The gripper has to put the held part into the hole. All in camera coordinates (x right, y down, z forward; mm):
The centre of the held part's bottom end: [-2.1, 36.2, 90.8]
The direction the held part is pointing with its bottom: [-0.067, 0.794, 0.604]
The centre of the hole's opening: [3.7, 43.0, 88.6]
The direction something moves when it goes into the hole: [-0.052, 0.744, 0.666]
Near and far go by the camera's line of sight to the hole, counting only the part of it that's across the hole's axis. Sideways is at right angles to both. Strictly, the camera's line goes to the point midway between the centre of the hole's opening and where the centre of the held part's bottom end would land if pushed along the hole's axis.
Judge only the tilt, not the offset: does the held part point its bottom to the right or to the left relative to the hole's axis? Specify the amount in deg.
0 deg
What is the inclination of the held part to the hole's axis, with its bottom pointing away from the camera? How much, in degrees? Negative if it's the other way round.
-5
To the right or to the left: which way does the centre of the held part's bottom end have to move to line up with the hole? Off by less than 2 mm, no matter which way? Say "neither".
right
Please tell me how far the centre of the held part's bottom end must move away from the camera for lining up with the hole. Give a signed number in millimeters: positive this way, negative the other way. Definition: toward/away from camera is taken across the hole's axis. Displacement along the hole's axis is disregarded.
-5.3
